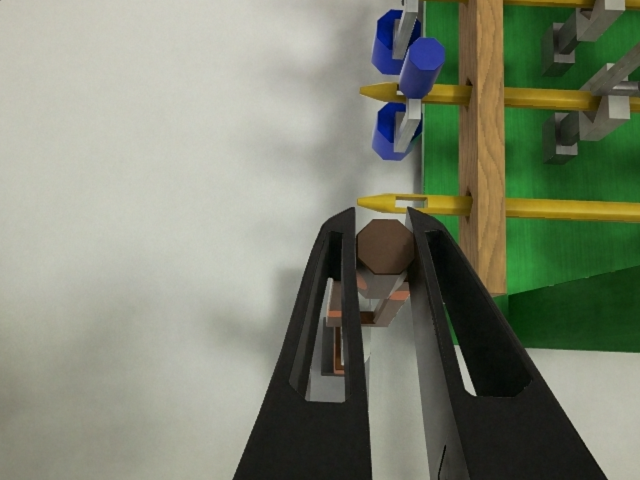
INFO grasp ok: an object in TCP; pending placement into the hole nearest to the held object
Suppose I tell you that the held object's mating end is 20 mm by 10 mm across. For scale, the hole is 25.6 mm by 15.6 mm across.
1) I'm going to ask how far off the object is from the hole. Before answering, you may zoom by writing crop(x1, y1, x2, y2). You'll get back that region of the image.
crop(300, 300, 410, 410)
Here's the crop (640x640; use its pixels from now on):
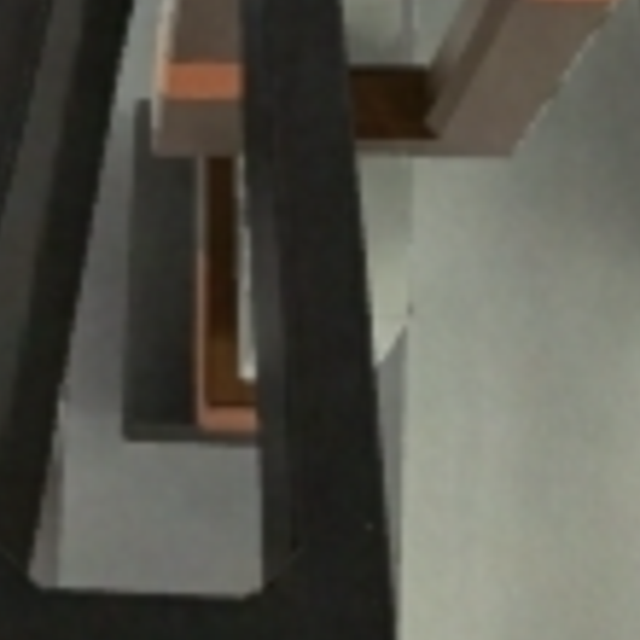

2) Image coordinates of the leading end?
(265, 291)

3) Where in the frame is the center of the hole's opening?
(230, 272)

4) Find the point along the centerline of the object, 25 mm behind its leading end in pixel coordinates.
(289, 230)

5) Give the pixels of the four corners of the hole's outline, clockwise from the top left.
(135, 97), (339, 106), (328, 450), (120, 441)

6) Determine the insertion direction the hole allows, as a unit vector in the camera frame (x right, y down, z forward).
[-0.01, 0.17, 0.99]

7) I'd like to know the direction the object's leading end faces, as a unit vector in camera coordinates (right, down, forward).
[-0.02, 0.34, 0.94]

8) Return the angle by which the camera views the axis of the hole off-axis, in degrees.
2.7°

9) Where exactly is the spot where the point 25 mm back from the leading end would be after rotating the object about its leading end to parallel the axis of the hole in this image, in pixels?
(286, 298)

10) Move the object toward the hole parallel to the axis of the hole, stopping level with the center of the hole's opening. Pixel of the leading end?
(255, 288)

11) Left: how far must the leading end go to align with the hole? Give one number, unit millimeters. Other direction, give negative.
1.9

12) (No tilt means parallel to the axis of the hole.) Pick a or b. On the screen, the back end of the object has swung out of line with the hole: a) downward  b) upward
b

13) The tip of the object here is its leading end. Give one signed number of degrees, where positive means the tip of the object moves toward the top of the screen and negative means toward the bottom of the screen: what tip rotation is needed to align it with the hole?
10.0

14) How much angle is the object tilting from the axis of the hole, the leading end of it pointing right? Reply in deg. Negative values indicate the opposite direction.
-0.5

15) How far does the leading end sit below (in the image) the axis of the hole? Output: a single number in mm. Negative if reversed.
1.2

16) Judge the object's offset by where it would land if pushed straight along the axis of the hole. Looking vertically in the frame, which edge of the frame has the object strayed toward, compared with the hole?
The bottom edge
